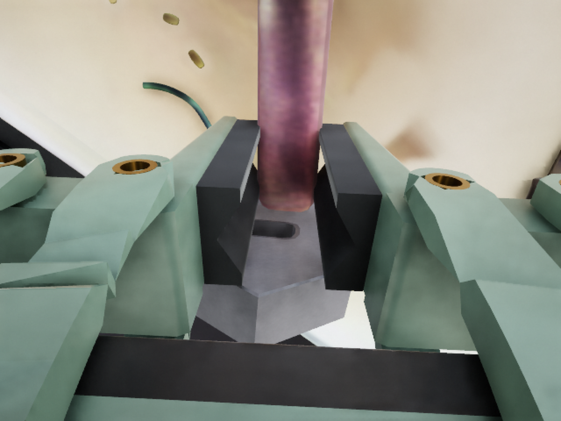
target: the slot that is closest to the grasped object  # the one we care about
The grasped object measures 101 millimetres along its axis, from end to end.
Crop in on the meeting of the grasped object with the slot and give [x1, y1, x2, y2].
[170, 0, 510, 340]
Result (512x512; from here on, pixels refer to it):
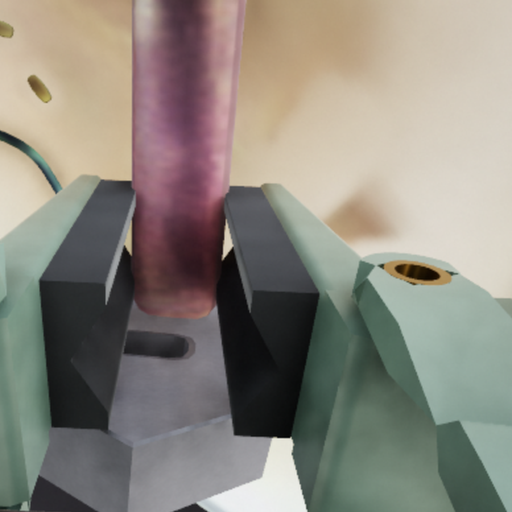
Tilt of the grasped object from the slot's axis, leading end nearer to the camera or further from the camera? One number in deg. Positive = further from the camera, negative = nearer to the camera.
-1
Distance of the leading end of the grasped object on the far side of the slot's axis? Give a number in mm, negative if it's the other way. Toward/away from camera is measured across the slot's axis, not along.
0.5
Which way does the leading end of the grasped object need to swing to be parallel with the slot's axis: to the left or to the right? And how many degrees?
4° left
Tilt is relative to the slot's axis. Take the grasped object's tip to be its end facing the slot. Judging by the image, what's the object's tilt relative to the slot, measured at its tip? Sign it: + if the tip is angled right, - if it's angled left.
4°
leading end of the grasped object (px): (177, 314)
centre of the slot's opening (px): (146, 343)
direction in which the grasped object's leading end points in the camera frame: [-0.03, 0.88, 0.47]
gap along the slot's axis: 8.0 mm
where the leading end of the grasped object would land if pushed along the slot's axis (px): (173, 345)
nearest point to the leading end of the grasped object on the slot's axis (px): (148, 312)
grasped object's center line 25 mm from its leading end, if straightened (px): (190, 200)
